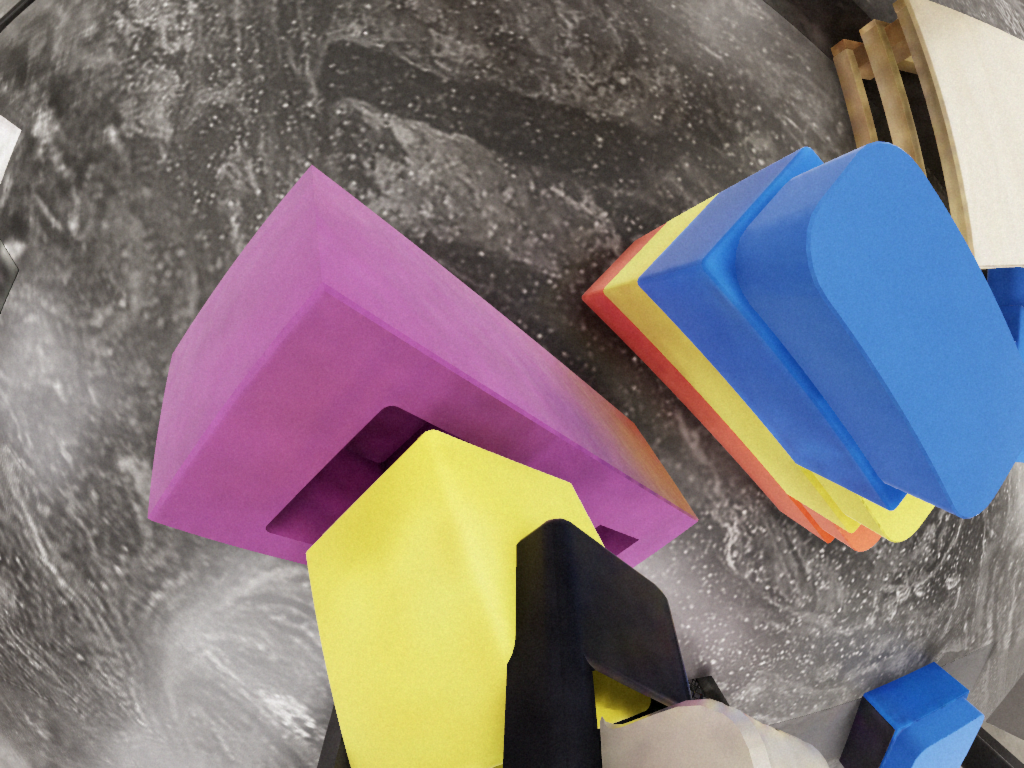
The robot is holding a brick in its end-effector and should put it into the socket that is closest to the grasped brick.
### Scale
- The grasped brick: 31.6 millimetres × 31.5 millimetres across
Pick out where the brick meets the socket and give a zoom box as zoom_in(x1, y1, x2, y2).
zoom_in(80, 138, 710, 768)
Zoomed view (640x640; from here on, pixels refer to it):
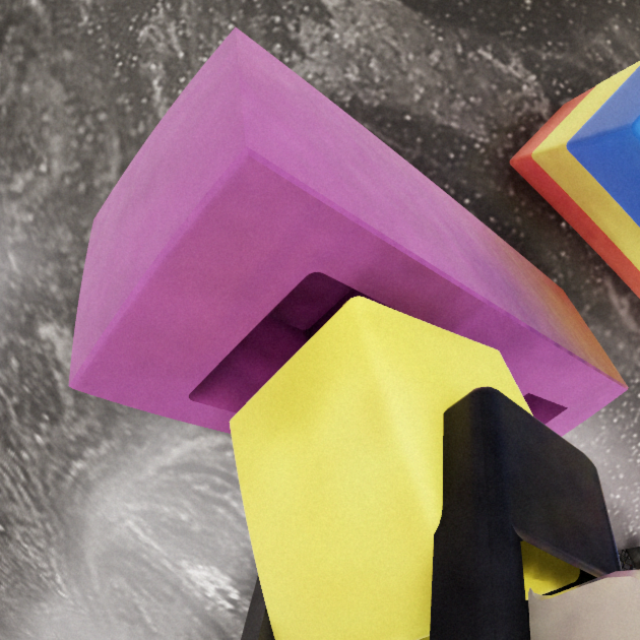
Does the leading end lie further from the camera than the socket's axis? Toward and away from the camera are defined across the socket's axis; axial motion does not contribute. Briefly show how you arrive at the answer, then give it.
Leading end at [367, 388], socket at [325, 371]
Gap along the axis ≈ 8.9 mm
Pushed straight in, it lands at [352, 343]
Its miss has a component of 19.0 px nearer to the camera
Scale that way ≈ 3.46 px/mm
Offset = 19.0 / 3.46 = 5.5 mm
Final answer: no
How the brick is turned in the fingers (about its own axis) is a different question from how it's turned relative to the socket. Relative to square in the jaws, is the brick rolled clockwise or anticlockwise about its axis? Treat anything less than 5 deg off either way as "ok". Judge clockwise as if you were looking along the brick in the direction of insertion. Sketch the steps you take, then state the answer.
Across its leading end, its midline runs from [308, 438] to [439, 326]
Square in the fingers, that would run from [307, 438] to [440, 326]
So it's rolled about 0°
Final answer: ok
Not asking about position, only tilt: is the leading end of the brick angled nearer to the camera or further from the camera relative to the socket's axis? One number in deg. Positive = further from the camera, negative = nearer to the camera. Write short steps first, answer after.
Leading end at [367, 388]
20 mm back along its center line: [409, 509]
If it were straight, that would be at [410, 508]
The difference has a component of 0.2 px further from the camera
At about 2.13 px/mm, that's 0.2 / 2.13 = 0.1 mm
Its rear end leans asin(0.1 / 20) = 0° that way
Final answer: 0
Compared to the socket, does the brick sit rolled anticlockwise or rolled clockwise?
anticlockwise
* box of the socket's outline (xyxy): [184, 268, 459, 436]
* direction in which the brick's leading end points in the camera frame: [-0.35, -0.66, 0.66]
